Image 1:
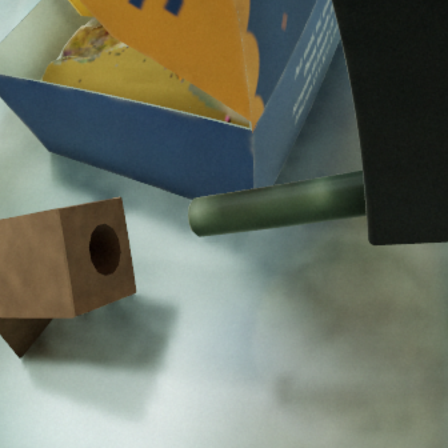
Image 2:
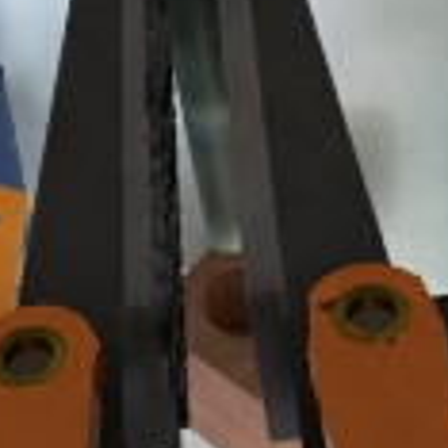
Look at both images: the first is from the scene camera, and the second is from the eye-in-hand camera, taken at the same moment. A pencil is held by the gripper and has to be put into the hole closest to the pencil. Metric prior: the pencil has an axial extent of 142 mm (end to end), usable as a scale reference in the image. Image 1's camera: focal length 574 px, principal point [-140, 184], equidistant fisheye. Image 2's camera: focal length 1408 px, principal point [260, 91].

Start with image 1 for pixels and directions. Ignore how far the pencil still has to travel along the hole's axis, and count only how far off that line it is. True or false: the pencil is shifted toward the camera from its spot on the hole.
True
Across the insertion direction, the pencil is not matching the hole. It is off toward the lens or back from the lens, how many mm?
Toward the lens, 5.7 mm.
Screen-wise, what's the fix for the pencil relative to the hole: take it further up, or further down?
Take it further down on the screen.
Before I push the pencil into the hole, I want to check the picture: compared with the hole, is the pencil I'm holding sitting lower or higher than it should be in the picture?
higher
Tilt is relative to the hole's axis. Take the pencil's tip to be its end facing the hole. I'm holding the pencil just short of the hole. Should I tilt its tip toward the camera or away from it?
Away from the camera.
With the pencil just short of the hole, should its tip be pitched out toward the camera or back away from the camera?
Back away from the camera
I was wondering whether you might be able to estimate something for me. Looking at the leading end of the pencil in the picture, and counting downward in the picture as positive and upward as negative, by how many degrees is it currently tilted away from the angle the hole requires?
-2°
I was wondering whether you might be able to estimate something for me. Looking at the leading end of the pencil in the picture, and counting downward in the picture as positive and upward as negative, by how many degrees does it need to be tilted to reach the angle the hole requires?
+2°
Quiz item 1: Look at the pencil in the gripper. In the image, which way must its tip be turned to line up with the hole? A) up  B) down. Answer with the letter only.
B
